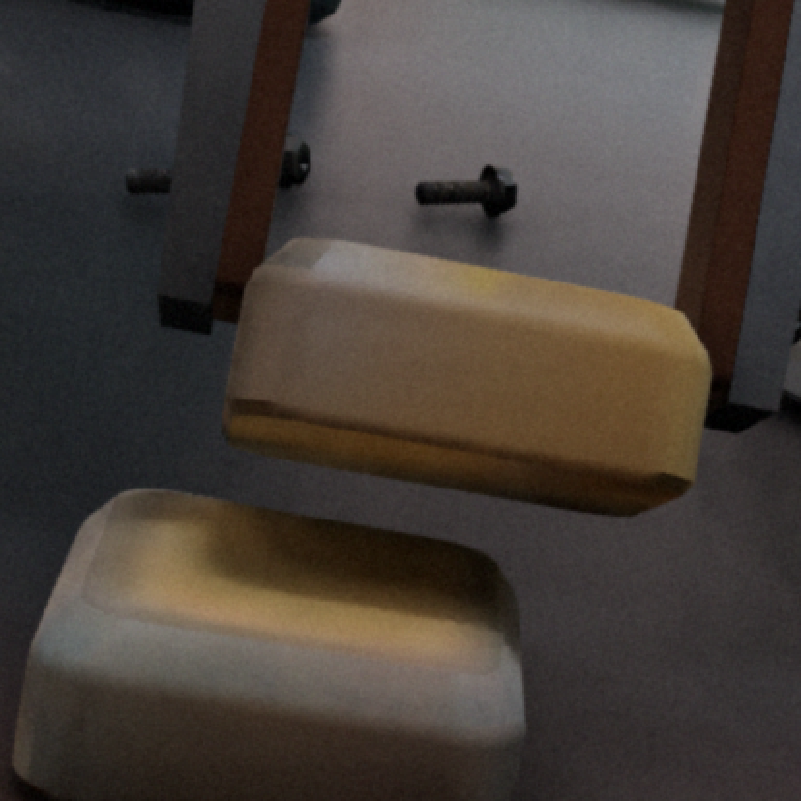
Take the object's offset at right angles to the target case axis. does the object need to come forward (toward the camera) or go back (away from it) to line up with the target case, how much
forward, 9.5 mm

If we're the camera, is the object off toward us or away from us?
away from us

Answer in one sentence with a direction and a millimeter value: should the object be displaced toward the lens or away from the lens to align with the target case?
It should be displaced 9.5 mm toward the lens.

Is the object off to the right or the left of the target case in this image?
The right

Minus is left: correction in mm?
-8.8 mm

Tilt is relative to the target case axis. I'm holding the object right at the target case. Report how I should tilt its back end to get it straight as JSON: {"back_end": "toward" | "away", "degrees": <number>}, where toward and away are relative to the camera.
{"back_end": "toward", "degrees": 22}

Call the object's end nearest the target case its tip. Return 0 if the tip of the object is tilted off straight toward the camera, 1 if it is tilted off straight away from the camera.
0
